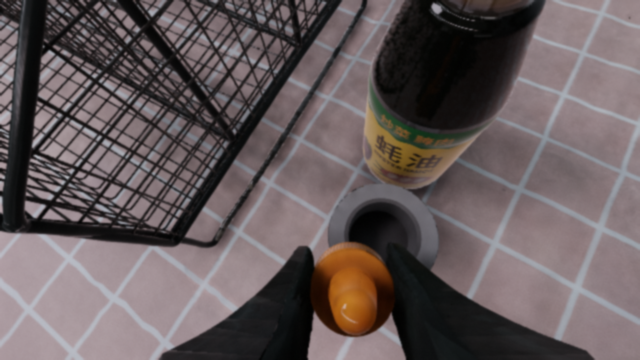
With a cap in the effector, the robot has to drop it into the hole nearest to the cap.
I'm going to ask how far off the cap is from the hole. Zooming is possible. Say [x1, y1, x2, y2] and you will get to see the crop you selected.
[220, 100, 480, 360]
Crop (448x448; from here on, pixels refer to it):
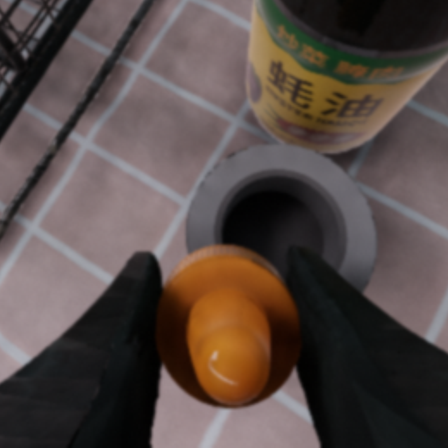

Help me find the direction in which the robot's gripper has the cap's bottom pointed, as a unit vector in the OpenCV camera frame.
[0.09, 0.15, 0.98]

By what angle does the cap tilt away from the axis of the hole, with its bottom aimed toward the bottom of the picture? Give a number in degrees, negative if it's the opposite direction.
-8.2

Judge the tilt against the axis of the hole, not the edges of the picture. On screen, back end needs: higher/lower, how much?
Higher, 8.2°

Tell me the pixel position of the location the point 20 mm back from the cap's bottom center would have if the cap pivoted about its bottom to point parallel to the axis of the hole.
(225, 316)

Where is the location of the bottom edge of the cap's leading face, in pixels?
(227, 382)

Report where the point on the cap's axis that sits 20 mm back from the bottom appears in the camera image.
(227, 331)

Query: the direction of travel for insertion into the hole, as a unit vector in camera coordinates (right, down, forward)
[0.10, 0.29, 0.95]

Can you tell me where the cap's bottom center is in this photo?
(225, 311)

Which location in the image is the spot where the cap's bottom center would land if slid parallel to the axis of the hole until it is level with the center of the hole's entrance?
(225, 309)

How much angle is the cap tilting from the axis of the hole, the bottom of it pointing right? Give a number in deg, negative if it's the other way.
-1.0

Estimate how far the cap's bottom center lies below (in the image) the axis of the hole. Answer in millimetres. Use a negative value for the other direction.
20

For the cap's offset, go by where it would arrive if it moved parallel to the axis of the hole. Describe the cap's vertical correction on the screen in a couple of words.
Move it up

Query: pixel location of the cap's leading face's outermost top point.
(223, 244)

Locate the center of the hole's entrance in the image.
(279, 232)

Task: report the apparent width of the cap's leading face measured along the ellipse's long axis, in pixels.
138

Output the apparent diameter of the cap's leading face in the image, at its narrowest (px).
131
